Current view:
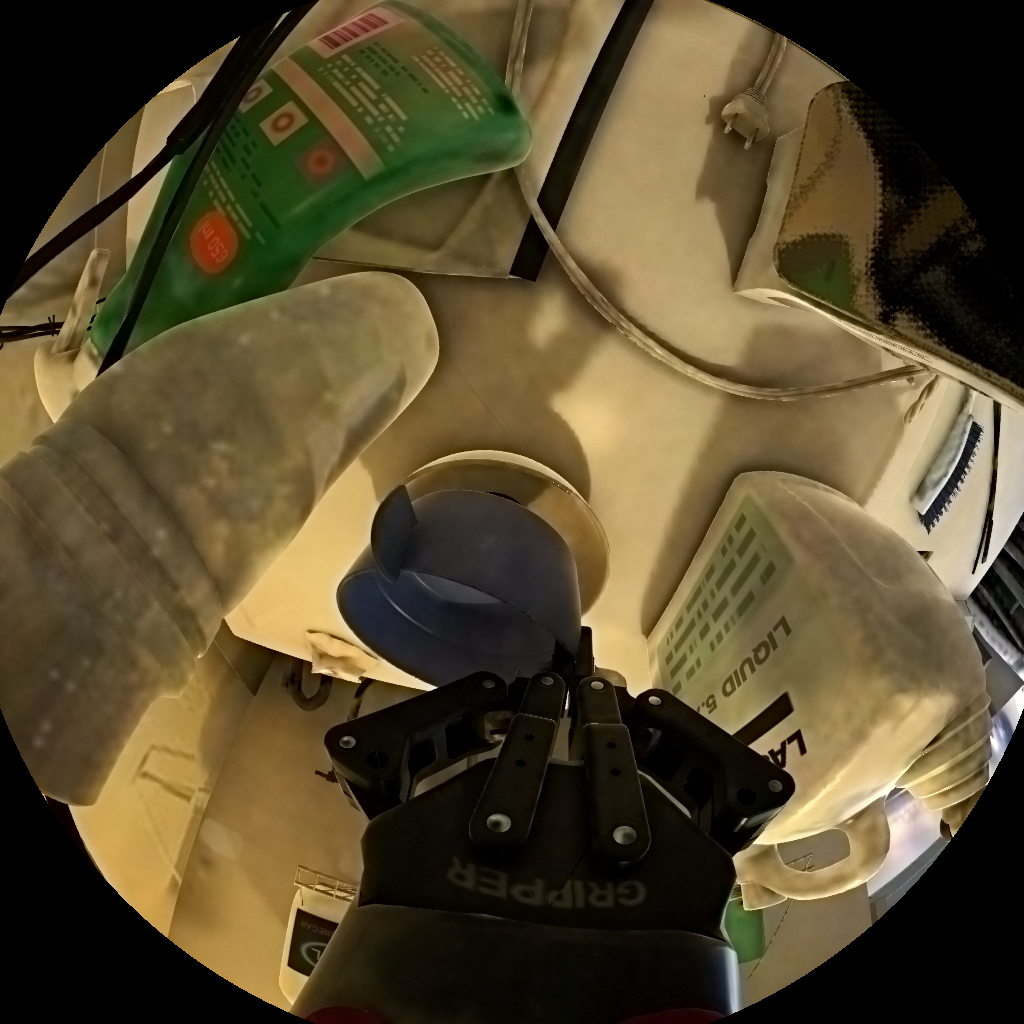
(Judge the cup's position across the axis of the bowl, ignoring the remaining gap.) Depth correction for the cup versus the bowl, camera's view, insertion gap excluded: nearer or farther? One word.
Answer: farther

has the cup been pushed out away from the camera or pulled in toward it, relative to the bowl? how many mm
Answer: pulled in toward the camera, 21 mm

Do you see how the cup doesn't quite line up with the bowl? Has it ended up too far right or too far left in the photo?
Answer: It's ended up too far left.

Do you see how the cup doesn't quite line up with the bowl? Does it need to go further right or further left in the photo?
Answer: It needs to go further right.

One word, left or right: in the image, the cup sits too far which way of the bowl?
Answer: left

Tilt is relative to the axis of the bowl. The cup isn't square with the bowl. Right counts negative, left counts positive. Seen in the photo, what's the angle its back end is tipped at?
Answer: 9°

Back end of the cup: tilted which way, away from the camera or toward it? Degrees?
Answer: Away from the camera, 7°
